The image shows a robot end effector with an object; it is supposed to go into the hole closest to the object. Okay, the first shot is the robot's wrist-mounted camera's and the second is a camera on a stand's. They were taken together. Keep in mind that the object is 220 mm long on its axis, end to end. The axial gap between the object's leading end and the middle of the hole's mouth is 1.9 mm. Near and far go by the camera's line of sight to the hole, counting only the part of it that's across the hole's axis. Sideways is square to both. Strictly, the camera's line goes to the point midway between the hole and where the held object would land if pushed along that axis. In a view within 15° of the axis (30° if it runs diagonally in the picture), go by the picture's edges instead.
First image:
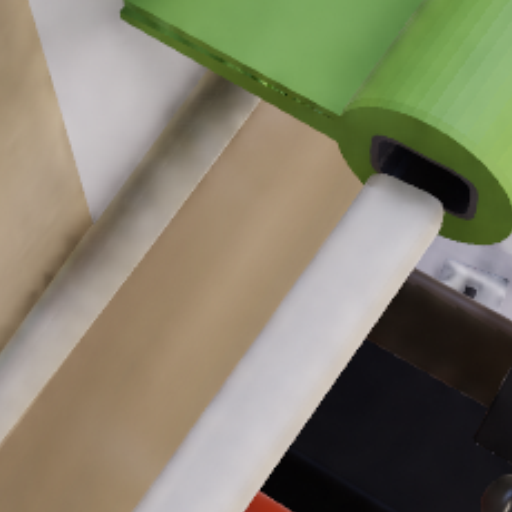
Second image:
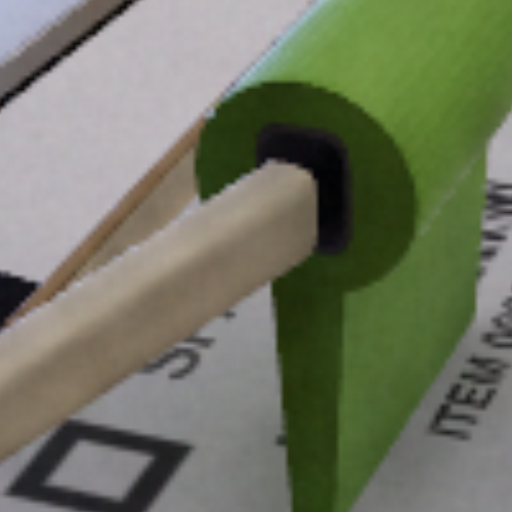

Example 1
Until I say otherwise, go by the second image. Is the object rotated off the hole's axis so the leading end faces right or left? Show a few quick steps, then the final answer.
Leading end at [293, 205]
10 mm back along its center line: [187, 275]
If it were straight, that would be at [221, 293]
The difference has a component of 37.7 px left
At about 19.05 px/mm, that's 37.7 / 19.05 = 2.0 mm
Its back end leans asin(2.0 / 10) = 12° that way, so its leading end points right
Answer: right
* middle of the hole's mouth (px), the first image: [423, 177]
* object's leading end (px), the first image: [407, 199]
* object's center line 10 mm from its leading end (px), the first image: [334, 305]
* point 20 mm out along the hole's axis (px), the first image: [254, 416]
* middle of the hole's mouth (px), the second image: [303, 189]
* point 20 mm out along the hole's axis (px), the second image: [151, 371]
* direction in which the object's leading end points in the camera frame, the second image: [0.62, -0.36, 0.69]
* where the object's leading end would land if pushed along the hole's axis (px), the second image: [306, 190]
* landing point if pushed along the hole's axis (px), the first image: [422, 178]
